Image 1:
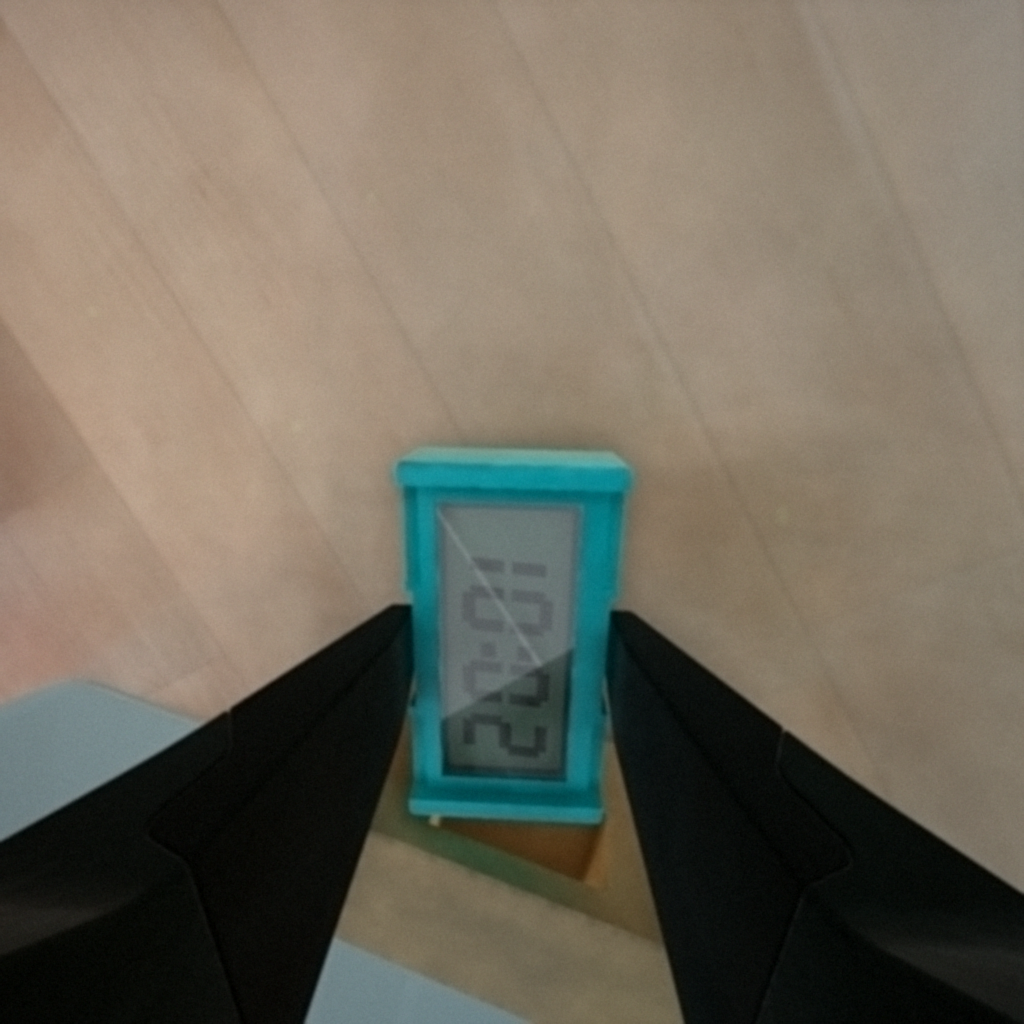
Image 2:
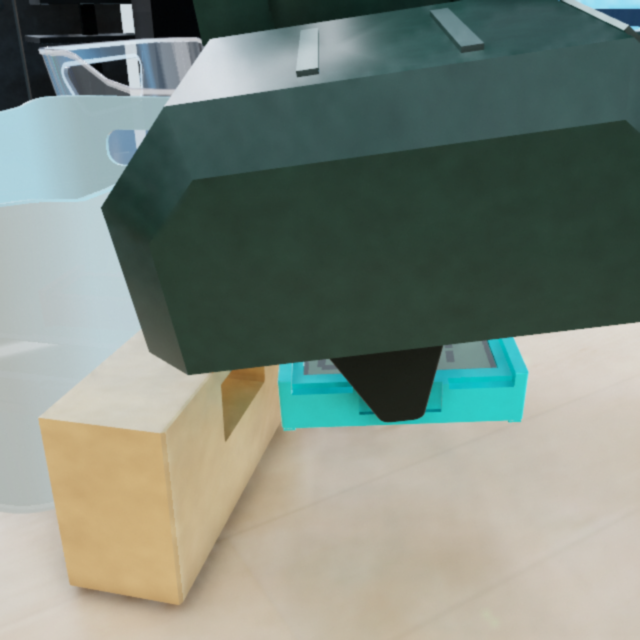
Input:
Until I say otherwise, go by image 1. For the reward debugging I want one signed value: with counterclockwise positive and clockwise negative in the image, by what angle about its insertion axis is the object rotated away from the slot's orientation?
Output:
8.9°
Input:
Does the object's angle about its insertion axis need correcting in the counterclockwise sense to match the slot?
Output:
No.
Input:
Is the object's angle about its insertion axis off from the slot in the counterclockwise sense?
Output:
Yes.
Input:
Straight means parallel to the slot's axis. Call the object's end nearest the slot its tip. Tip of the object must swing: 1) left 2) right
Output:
1
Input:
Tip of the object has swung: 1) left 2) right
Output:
2
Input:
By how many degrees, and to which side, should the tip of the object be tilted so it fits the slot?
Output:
12.6° to the left
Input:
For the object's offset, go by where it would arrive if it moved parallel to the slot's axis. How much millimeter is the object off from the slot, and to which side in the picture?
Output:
5.0 mm to the left
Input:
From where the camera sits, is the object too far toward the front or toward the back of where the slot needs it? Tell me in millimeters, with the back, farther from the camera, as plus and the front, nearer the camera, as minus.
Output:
-2.9 mm
